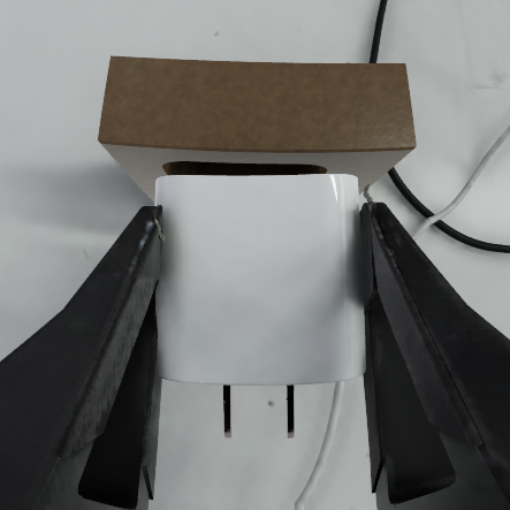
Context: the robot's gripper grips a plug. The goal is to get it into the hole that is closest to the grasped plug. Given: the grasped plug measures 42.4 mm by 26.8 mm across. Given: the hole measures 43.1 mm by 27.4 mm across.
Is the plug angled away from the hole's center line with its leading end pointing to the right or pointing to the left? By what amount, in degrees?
1.0° left

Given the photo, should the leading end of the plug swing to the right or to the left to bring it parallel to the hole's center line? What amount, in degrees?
1.0° right

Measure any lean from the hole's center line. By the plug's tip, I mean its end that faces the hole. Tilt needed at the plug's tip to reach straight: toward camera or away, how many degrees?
Away, 3.3°

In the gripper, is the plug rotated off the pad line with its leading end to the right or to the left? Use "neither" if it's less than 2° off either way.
neither

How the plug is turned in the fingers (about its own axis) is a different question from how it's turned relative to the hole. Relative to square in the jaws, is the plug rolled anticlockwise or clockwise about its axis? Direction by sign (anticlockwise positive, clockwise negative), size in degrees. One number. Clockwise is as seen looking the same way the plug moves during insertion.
2.2

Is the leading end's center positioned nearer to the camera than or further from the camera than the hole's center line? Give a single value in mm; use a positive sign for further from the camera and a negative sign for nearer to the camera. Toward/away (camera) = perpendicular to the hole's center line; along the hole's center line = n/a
-24.0

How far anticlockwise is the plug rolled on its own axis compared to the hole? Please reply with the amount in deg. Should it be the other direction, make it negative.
3.7
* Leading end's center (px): [257, 185]
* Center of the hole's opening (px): [244, 175]
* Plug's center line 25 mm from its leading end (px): [258, 296]
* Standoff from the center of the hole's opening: 7.6 mm
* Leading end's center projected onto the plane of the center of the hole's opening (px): [257, 152]
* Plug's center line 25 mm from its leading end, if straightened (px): [256, 297]
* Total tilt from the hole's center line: 3.4°
